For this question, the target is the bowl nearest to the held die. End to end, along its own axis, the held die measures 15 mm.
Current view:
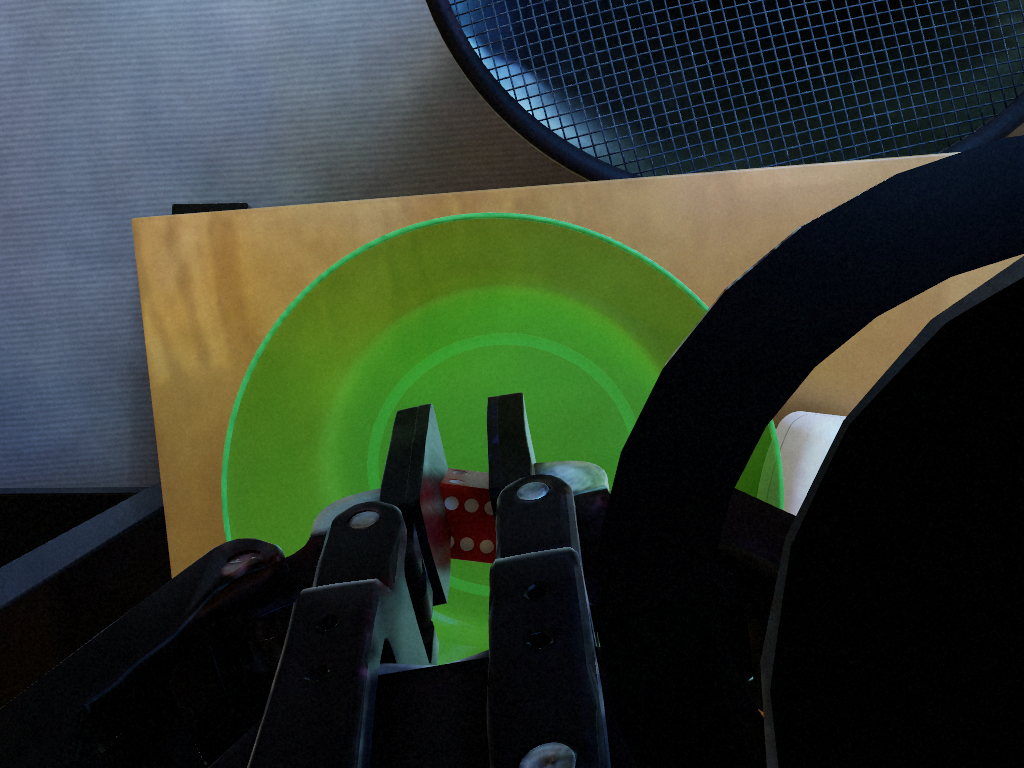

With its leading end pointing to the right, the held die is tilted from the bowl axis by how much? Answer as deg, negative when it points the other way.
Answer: 0

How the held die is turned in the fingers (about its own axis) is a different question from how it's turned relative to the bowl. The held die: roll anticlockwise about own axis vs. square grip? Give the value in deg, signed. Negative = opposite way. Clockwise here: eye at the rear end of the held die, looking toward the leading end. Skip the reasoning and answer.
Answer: -17

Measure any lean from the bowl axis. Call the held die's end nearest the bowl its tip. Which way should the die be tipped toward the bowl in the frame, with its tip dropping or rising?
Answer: dropping
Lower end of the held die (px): (473, 504)
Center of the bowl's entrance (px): (500, 499)
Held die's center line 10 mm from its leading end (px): (470, 518)
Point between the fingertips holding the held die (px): (468, 445)
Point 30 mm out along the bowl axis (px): (495, 536)
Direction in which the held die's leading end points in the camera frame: [0.02, -0.14, 0.99]

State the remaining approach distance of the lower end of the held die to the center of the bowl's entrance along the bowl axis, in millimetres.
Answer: Can't tell exactly when looking along the axis: roughly 0 to 10 mm. A side view would help.
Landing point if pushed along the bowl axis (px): (475, 497)
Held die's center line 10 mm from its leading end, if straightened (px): (470, 516)
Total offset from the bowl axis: 5.2 mm
